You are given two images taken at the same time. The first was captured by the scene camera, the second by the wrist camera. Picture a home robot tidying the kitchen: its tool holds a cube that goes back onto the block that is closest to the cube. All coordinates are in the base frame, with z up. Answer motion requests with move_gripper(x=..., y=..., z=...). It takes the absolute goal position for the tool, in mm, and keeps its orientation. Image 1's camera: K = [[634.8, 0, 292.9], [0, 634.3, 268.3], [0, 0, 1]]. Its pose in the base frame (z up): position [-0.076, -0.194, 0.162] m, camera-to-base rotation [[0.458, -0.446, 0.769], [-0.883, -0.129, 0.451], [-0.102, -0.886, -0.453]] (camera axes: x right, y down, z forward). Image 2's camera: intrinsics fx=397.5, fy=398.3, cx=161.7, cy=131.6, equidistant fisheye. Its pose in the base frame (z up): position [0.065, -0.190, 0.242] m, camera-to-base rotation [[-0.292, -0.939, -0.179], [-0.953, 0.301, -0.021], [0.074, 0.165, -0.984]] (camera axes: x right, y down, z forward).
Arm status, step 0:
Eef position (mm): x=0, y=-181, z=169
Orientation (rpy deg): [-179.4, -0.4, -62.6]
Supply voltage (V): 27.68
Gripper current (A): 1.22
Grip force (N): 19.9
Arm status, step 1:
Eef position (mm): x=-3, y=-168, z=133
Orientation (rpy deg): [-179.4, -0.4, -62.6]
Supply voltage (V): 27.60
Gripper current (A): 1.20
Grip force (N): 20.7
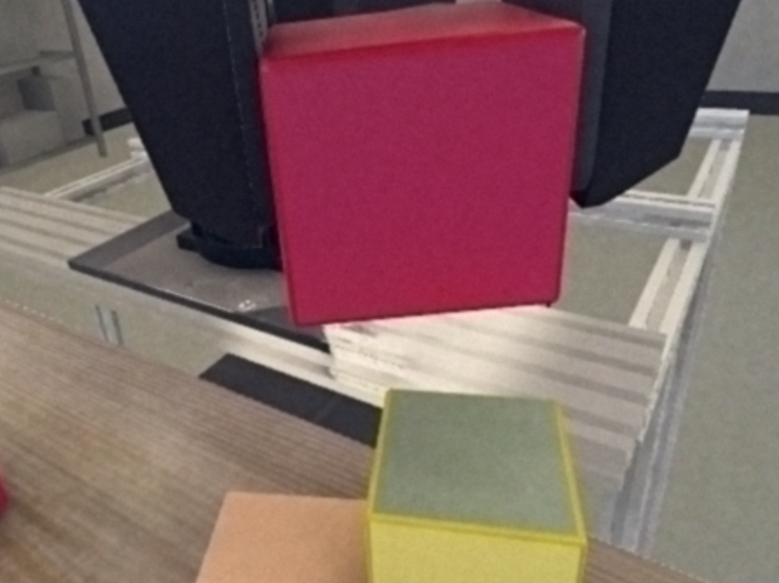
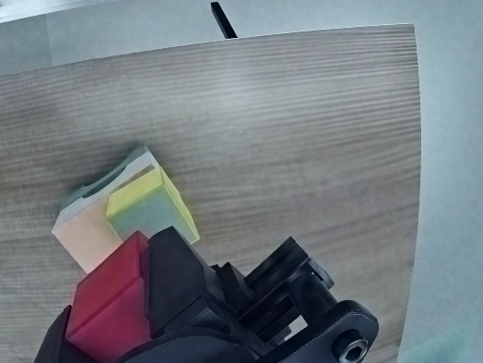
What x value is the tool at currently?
-3 mm
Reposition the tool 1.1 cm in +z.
move_gripper(x=-3, y=-168, z=144)
